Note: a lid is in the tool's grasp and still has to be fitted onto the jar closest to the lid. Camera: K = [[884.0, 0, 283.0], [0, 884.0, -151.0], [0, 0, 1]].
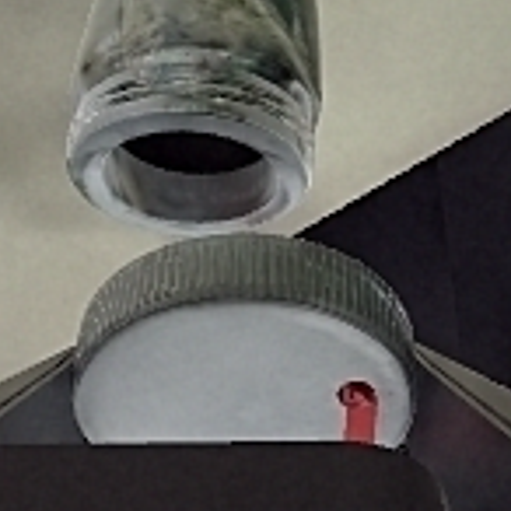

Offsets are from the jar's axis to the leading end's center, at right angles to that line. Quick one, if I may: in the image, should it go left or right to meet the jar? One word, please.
left
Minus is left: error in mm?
11.9 mm
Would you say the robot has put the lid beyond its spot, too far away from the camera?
No
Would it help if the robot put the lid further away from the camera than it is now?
Yes
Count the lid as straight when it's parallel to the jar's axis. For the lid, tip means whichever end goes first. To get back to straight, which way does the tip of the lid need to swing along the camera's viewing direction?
Toward the camera
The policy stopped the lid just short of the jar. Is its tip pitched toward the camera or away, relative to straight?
Its tip is pitched away from the camera.
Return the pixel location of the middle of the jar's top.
[189, 180]
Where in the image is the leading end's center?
[246, 342]
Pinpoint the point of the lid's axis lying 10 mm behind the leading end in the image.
[244, 406]
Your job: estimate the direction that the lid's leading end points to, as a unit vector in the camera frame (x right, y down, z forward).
[0.00, -0.46, 0.89]
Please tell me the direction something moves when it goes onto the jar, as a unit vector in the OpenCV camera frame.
[0.02, -0.65, 0.76]
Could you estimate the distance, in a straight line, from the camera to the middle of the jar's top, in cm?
17.5 cm
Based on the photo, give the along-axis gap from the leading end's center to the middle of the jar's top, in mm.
28.1 mm
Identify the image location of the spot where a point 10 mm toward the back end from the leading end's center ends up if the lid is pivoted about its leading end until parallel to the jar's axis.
[243, 413]
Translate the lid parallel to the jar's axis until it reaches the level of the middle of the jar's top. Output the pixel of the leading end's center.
[254, 177]
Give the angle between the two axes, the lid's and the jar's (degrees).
13°
